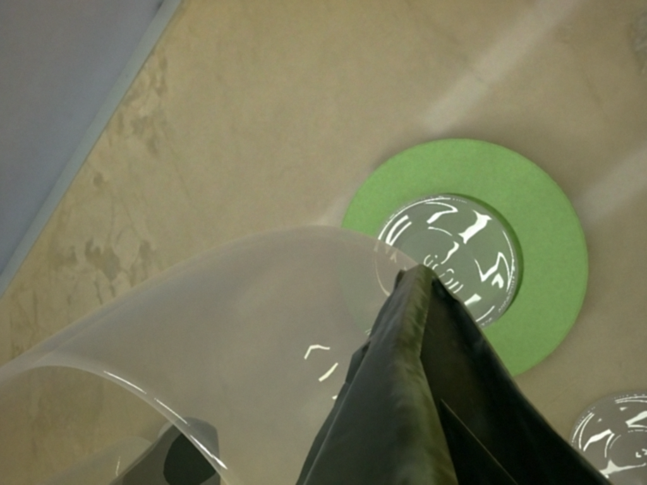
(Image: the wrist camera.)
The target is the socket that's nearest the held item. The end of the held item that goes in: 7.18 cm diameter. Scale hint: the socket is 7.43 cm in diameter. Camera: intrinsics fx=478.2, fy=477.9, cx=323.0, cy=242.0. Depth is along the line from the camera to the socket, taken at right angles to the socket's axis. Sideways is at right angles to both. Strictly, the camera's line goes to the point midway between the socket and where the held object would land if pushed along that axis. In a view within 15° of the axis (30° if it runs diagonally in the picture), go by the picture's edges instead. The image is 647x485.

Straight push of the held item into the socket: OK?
No. Tilt the held item's rear end 5 degrees toward the top of the picture, pivoting on its leading end. Then slide it straight in.
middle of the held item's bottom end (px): (439, 266)
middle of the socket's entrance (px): (447, 264)
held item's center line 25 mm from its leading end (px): (427, 278)
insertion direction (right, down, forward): [0.47, -0.08, 0.88]
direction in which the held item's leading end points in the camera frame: [0.44, -0.16, 0.88]
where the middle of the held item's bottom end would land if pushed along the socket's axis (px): (447, 262)
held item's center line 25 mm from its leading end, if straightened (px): (425, 273)
